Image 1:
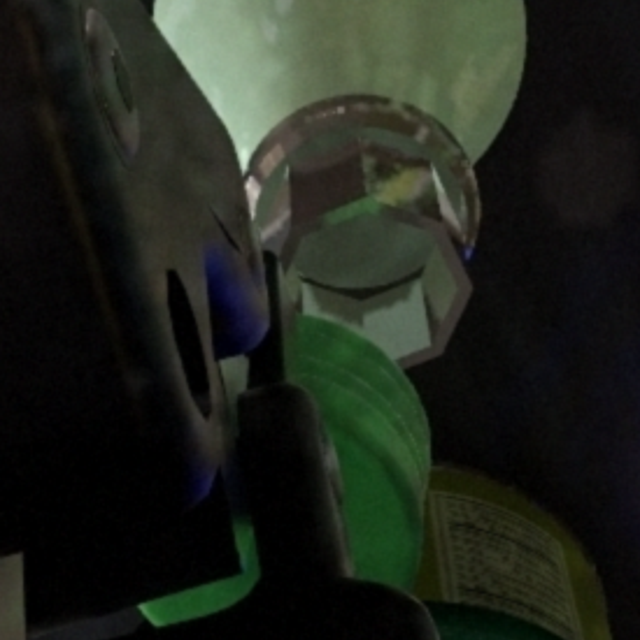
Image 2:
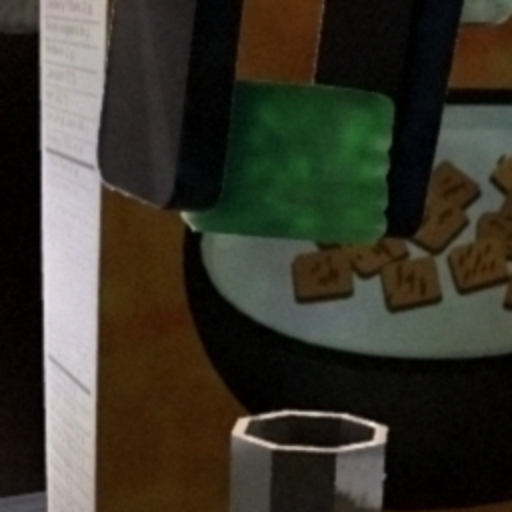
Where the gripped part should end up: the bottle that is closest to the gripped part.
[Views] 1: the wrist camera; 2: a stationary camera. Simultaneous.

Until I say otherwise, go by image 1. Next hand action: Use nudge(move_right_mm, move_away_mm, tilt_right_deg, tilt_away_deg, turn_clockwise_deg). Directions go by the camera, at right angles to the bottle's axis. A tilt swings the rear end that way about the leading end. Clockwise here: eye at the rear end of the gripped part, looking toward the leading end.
nudge(8.7, -1.4, 6, 5, 0)
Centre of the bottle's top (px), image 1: x=367, y=291
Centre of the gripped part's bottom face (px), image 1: x=283, y=436
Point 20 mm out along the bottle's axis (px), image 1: x=379, y=397
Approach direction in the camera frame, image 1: [-0.02, -0.41, 0.91]
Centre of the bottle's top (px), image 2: x=310, y=430
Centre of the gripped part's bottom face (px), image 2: x=282, y=237
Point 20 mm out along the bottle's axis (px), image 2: x=316, y=272
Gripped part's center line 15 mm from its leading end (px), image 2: x=291, y=115
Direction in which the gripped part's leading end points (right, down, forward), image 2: [-0.08, 0.97, 0.21]
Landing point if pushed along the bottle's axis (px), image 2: x=277, y=414
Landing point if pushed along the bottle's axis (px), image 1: x=280, y=310
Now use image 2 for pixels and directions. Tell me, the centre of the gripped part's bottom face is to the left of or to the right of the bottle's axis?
Left
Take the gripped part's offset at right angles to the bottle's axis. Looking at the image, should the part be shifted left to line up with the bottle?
No
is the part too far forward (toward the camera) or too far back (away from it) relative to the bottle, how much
too far back, 8 mm
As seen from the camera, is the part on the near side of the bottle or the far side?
far
